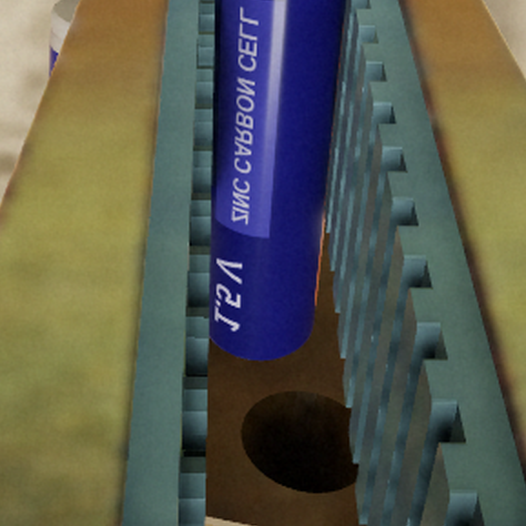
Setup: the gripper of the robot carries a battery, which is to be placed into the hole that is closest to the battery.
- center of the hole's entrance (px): [306, 439]
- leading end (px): [258, 321]
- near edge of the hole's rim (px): [298, 491]
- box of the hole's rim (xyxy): [241, 391, 372, 492]
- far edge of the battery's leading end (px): [267, 282]
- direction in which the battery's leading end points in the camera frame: [-0.05, 0.83, 0.56]
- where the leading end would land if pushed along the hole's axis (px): [242, 409]
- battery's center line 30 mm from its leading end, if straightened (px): [311, 28]
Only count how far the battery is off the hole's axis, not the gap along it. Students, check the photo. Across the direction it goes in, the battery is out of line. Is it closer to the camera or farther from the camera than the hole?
Farther
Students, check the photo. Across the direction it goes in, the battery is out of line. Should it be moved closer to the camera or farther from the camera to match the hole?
Closer
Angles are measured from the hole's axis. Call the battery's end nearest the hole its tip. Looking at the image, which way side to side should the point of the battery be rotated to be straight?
Left
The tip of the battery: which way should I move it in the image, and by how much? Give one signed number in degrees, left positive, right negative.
4°
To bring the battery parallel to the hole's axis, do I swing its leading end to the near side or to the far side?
near side
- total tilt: 8°
